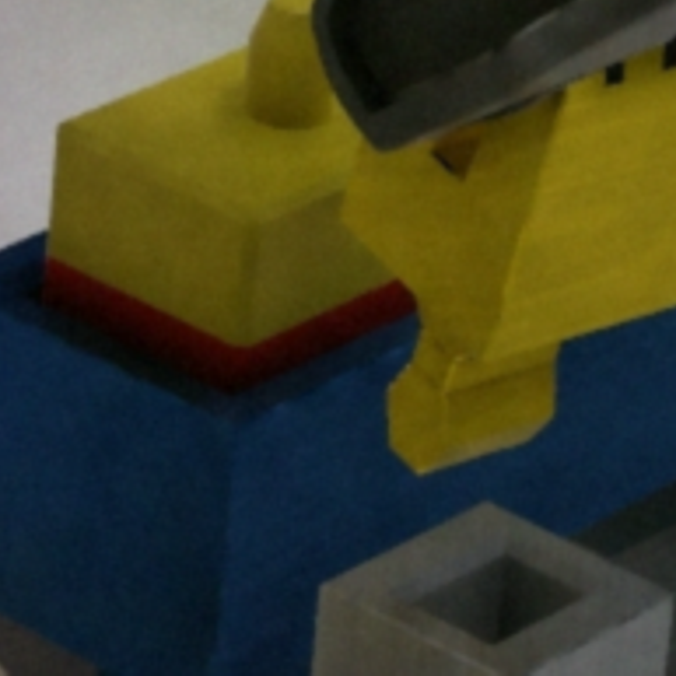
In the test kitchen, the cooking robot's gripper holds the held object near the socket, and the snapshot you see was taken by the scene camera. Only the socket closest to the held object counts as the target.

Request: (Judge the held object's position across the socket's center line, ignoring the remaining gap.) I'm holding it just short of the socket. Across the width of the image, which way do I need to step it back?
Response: To the right.

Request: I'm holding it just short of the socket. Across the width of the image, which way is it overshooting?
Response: To the left.

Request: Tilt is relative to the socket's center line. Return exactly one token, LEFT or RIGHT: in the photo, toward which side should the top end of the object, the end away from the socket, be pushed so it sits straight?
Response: LEFT

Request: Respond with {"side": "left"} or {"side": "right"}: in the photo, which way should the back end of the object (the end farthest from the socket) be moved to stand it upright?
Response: {"side": "left"}

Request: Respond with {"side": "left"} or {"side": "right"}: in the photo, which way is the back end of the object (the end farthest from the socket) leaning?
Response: {"side": "right"}

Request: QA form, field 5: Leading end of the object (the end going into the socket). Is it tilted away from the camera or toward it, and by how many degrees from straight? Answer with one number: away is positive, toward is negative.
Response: 9°

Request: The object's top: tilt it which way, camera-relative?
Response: Away from the camera.

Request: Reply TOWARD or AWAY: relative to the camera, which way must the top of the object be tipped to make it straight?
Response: AWAY

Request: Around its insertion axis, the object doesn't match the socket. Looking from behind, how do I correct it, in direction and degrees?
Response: Counter-clockwise by 11°

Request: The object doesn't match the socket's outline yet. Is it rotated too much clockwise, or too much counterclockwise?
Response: It's rotated too much clockwise.

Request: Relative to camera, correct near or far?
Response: Far

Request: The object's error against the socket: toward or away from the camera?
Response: Toward

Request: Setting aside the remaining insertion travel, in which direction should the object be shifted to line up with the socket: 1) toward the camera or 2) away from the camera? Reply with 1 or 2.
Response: 2
